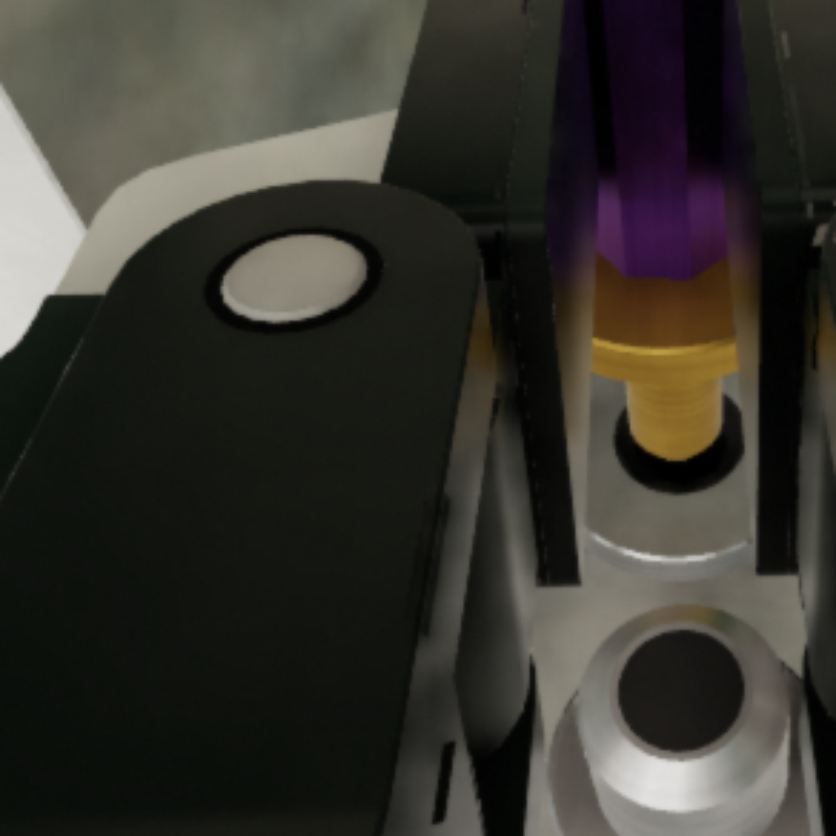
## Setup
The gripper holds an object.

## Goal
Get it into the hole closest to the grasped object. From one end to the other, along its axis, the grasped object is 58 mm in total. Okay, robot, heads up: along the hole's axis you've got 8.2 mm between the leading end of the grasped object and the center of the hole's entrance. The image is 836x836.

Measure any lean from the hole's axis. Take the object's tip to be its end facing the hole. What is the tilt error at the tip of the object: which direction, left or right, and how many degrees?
Left, 1.7°
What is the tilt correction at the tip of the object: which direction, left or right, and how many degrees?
Right, 1.7°
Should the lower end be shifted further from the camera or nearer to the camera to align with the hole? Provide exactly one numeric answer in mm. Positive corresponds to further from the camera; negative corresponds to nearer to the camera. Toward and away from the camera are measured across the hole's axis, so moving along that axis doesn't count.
+5.4
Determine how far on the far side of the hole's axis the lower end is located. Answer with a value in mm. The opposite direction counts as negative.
-5.4
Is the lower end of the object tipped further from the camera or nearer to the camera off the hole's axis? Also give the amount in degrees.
Nearer, 2.1°
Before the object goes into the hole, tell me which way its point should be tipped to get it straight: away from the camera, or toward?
Away
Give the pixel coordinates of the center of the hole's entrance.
(680, 435)
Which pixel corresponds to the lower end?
(676, 438)
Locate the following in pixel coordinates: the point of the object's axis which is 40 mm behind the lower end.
(659, 97)
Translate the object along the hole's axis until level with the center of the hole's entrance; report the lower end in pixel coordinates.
(681, 486)
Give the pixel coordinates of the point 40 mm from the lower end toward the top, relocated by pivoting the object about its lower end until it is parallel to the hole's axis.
(643, 114)
